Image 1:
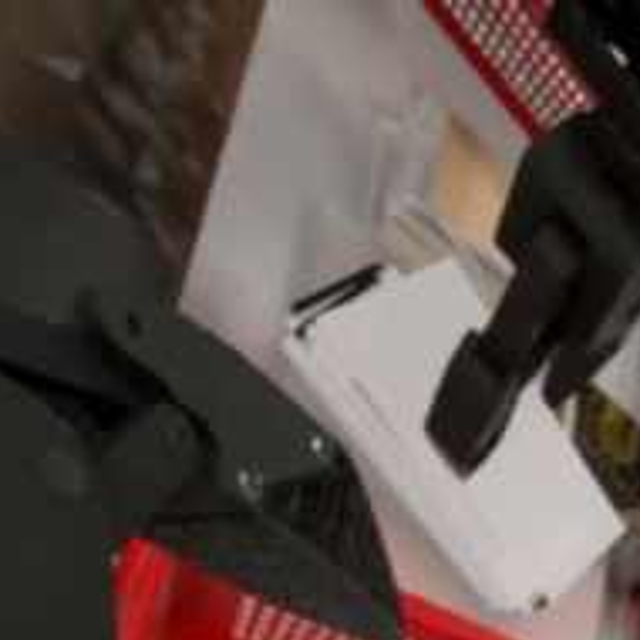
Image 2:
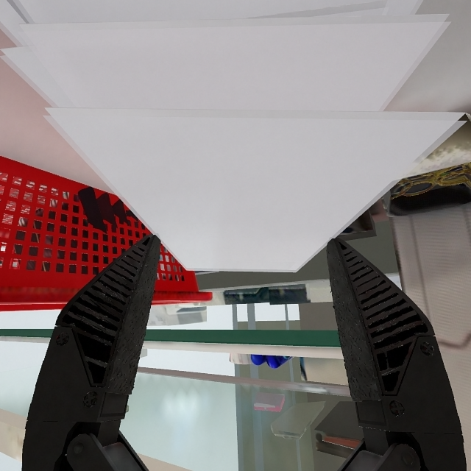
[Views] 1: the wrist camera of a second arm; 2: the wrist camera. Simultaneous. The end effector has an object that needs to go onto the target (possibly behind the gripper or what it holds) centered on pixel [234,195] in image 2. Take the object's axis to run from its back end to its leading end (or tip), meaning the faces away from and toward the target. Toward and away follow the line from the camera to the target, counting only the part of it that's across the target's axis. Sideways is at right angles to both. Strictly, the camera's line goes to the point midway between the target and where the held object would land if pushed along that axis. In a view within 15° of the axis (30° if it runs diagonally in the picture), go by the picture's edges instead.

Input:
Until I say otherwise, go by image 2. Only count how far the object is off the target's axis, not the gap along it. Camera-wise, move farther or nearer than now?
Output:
Nearer
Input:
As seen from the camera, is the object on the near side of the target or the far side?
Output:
far
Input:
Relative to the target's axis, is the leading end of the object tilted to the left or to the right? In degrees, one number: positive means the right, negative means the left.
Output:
3.5
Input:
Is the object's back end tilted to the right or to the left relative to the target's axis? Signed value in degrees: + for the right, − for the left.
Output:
-3.5
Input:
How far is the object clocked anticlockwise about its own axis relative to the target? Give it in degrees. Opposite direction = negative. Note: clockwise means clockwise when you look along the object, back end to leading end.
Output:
0.9
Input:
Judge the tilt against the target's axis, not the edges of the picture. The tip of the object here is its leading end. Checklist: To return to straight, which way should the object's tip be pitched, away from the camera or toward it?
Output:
The tip should be pitched 3.4° toward the camera.
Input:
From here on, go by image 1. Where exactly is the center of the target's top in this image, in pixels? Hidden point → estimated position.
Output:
(475, 445)
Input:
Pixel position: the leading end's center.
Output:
(503, 438)
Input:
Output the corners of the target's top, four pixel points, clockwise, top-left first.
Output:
(314, 315), (426, 265), (591, 539), (519, 609)
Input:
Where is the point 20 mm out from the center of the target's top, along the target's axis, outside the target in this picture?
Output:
(494, 432)
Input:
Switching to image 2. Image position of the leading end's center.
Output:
(243, 236)
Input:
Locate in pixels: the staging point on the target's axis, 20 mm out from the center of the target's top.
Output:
(236, 233)
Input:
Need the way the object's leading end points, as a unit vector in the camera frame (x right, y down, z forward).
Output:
[0.02, -0.95, 0.30]
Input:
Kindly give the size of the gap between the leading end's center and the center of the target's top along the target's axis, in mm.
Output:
20.1
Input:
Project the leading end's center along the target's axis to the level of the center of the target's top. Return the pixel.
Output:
(241, 199)
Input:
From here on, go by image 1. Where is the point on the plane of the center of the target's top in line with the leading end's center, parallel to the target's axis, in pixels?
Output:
(484, 452)
